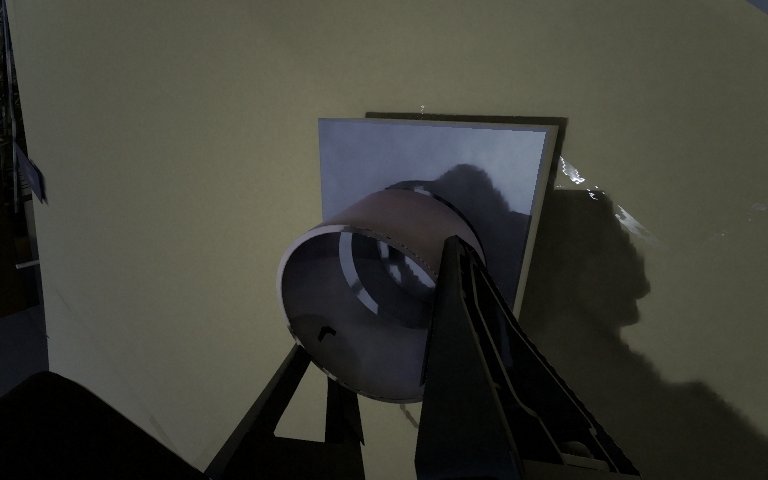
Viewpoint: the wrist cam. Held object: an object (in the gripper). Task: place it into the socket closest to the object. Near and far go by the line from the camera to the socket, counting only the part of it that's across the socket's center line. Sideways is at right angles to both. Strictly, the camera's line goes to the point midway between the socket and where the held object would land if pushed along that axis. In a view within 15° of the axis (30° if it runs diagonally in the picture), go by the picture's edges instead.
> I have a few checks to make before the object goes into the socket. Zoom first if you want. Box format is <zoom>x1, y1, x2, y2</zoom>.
<zoom>280, 70, 560, 350</zoom>
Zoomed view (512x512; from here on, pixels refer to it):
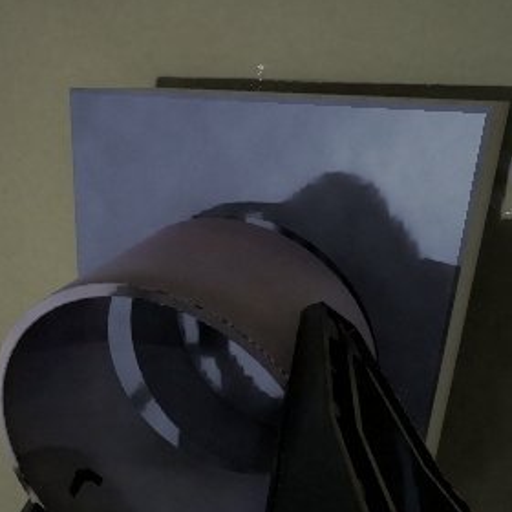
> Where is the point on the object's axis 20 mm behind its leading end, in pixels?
(197,396)
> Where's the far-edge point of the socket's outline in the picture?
(163,413)
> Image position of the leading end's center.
(226,360)
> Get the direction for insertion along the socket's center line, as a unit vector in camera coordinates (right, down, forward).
[0.51, -0.30, 0.80]
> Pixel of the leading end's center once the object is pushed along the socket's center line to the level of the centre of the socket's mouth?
(248,342)
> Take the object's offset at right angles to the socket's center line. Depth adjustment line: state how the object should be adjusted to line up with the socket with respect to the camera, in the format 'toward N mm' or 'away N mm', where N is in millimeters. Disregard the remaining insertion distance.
away 4.2 mm
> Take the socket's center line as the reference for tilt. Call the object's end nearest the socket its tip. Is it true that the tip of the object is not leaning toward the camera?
Yes
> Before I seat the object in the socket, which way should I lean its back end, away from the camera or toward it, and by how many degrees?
Away from the camera, by 2 degrees.
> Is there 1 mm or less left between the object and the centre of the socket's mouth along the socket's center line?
No
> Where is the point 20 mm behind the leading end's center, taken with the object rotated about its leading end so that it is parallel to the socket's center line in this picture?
(189,389)
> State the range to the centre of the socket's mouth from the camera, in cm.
18.3 cm
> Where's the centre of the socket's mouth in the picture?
(240,351)
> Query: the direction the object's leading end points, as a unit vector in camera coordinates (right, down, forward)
[0.41, -0.39, 0.83]
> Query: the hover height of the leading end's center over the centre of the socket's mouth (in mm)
14.4
